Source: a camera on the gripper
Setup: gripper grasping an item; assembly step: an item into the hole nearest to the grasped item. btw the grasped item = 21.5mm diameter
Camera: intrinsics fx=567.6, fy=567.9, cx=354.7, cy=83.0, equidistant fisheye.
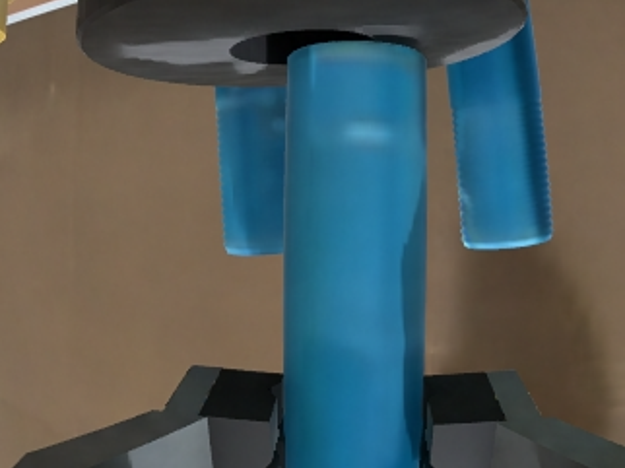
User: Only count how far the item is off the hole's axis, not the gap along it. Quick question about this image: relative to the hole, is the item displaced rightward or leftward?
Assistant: It's displaced rightward.
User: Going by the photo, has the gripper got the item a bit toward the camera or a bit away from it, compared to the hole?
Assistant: A bit away from the camera, 2.5 mm.
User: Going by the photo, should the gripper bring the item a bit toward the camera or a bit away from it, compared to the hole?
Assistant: A bit toward the camera, 2.5 mm.
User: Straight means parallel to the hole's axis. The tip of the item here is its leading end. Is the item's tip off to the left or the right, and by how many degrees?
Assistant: The right, 5°
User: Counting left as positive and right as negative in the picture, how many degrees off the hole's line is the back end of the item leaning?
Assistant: 5°
